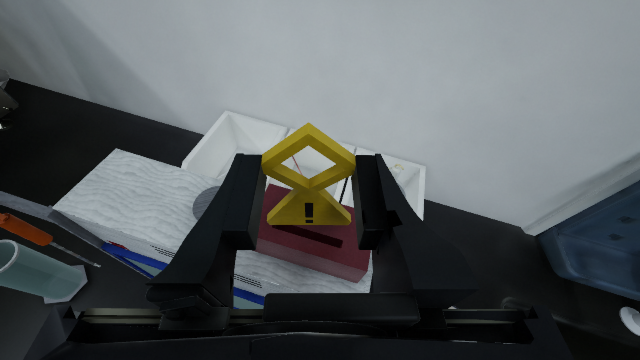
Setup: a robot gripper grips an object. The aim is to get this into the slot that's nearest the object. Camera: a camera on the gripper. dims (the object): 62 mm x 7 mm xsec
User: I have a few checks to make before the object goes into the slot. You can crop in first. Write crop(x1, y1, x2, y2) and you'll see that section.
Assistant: crop(210, 50, 430, 270)
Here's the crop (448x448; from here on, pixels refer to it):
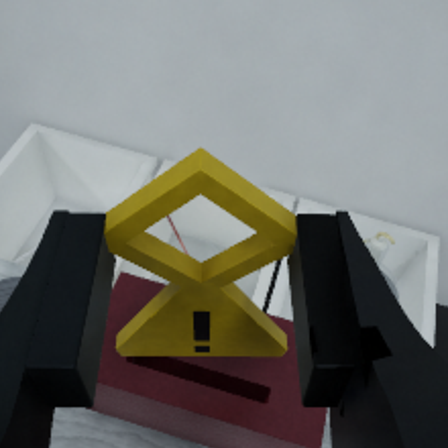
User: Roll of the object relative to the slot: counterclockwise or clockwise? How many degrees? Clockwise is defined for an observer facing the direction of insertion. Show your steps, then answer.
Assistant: Across its lower end, its midline runs from (120, 348) to (282, 348)
Matched to the slot, that would run from (126, 327) to (281, 370)
So it's rolled about 16° counterclockwise
=> counterclockwise, 16 degrees
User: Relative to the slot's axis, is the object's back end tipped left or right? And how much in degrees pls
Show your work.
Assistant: Lower end at (202, 348)
50 mm back along its center line: (201, 278)
If it were straight, that would be at (212, 272)
The difference has a component of 9.8 px left
At about 3.41 px/mm, that's 9.8 / 3.41 = 2.9 mm
Its back end leans asin(2.9 / 50) = 3° that way, so its lower end points right
=> left, 3 degrees
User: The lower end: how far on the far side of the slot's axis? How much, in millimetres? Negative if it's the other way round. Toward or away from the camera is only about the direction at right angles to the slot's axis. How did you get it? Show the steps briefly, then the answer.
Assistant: Lower end at (202, 348), slot at (198, 374)
Gap along the axis ≈ 30.4 mm
Pushed straight in, it lands at (197, 380)
Its miss has a component of 6.2 px towards the camera
Scale that way ≈ 2.22 px/mm
Offset = 6.2 / 2.22 = 2.8 mm
=> -2.8
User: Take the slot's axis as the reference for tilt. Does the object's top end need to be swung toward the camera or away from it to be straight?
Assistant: The top end needs to be swung away from the camera.
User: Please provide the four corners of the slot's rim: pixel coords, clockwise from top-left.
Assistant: (132, 345), (271, 387), (267, 404), (125, 361)
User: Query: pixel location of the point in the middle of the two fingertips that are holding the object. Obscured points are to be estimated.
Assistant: (201, 237)
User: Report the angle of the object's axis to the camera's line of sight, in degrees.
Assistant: 24 degrees
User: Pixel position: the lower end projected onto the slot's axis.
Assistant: (202, 341)
